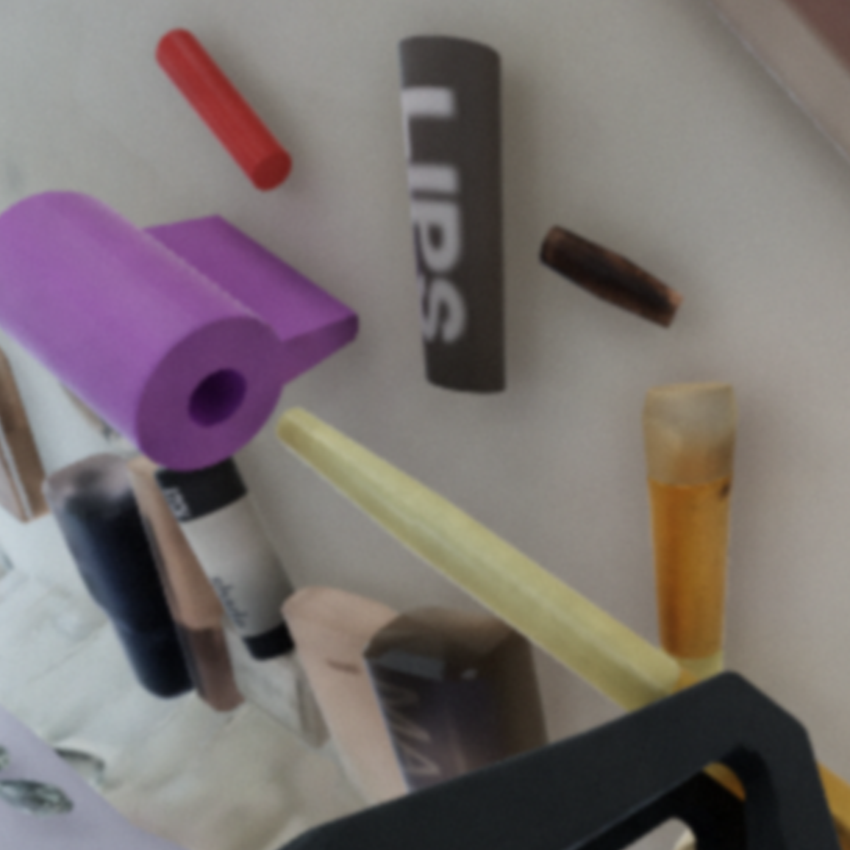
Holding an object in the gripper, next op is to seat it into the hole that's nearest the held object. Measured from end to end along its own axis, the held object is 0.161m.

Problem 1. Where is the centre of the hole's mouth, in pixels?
[218, 398]
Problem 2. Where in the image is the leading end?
[286, 421]
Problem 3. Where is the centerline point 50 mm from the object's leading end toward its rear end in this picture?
[509, 579]
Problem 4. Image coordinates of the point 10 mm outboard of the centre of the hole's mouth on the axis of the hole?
[256, 429]
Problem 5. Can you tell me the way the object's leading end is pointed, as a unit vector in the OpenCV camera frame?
[-0.80, -0.56, 0.19]
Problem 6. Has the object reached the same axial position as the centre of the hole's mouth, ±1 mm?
No
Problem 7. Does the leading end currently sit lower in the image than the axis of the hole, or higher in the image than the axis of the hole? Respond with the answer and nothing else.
Higher
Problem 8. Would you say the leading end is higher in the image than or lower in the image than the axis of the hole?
Higher
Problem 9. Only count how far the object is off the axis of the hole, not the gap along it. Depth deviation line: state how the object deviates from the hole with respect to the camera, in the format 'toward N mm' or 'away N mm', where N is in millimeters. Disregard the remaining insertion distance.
away 3.7 mm
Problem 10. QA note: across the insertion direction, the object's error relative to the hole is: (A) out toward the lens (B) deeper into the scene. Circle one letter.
B
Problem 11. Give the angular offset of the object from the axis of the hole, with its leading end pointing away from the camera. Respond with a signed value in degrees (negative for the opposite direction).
-2
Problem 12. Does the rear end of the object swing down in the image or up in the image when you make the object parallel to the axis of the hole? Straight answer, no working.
Down
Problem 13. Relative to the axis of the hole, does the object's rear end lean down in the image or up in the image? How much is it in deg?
Up, 3 degrees
